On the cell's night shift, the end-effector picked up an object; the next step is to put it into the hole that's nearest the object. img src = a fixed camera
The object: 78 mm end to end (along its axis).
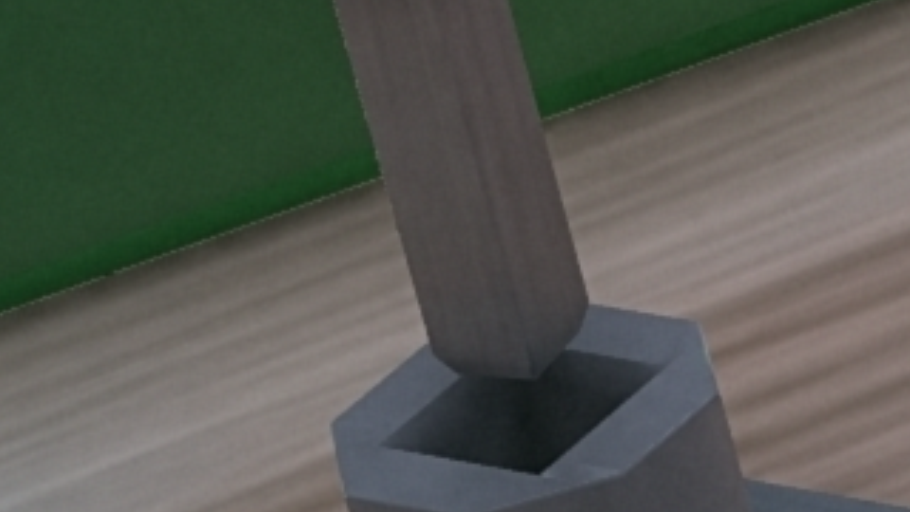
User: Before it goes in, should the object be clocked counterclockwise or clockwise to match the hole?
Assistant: clockwise
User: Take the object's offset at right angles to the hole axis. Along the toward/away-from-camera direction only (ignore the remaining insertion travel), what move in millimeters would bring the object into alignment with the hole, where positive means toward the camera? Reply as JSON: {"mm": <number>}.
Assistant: {"mm": 3}
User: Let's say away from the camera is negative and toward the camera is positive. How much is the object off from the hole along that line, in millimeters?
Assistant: -3 mm
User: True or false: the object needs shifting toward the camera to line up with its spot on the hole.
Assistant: True
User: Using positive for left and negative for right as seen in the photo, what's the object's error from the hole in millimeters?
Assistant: -1 mm
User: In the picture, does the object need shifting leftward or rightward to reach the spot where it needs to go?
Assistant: It needs shifting leftward.
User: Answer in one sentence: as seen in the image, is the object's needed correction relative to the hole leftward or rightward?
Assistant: Its needed correction is leftward.
